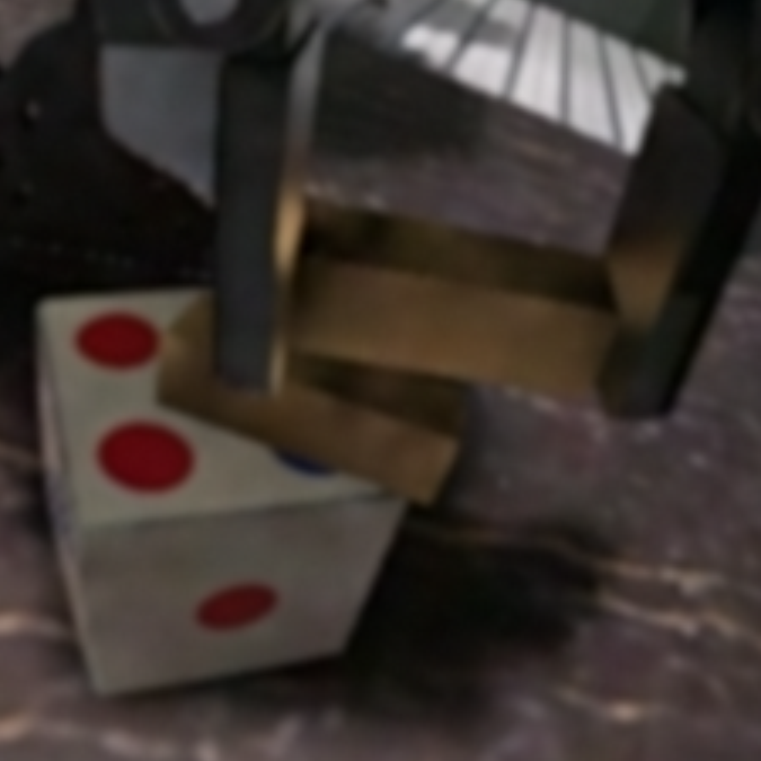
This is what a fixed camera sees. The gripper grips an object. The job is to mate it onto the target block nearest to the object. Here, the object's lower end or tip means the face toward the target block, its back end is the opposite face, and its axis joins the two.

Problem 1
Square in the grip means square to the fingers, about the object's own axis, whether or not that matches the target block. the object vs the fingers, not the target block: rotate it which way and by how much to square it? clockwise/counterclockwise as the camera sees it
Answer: counterclockwise, 6.9°

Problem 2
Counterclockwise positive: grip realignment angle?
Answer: +6.9°

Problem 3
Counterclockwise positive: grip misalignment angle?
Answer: -6.9°

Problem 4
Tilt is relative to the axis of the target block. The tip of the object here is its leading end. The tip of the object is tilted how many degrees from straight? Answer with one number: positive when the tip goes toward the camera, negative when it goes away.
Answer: -5.6°

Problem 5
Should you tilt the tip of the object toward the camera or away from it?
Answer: toward

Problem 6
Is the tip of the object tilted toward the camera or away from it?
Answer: away

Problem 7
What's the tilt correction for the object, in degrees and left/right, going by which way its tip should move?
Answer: 9.4° left

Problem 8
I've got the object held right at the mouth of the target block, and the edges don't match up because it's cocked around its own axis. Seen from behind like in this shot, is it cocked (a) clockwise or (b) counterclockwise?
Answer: b

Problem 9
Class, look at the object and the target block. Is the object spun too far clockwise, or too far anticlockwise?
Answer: anticlockwise

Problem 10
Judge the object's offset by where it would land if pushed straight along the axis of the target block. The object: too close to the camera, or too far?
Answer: Too close

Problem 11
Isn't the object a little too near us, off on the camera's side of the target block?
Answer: Yes

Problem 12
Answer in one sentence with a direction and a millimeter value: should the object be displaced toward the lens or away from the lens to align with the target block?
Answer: It should be displaced 4.7 mm away from the lens.

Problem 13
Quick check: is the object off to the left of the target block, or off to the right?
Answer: It's off to the right.

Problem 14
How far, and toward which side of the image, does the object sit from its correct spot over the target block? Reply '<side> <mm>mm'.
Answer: right 15.3mm
